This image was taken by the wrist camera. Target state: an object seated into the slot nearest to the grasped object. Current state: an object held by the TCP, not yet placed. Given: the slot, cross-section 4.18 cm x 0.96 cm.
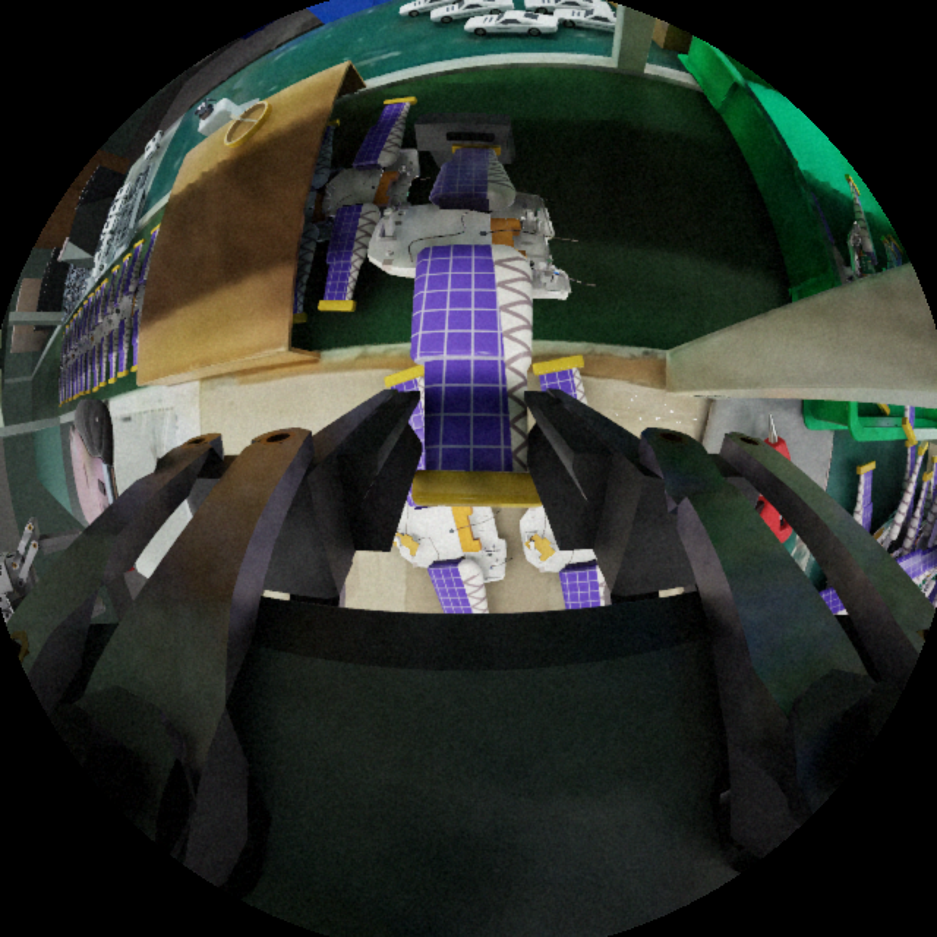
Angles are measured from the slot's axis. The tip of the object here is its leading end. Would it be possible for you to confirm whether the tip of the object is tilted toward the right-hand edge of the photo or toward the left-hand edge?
It is tilted toward the left-hand edge.
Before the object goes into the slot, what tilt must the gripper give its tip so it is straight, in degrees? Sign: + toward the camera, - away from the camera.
+8°
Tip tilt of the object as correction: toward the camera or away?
As correction, the tip should be tilted 8° toward the camera.
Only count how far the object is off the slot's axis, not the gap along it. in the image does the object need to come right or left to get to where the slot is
left
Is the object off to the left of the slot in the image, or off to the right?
It's off to the right.
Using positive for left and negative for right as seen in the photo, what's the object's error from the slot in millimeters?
-6.7 mm
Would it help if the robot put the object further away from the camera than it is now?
No
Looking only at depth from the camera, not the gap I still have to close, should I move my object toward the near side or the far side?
Toward the near side.
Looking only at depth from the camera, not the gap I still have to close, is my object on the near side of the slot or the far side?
It's on the far side.
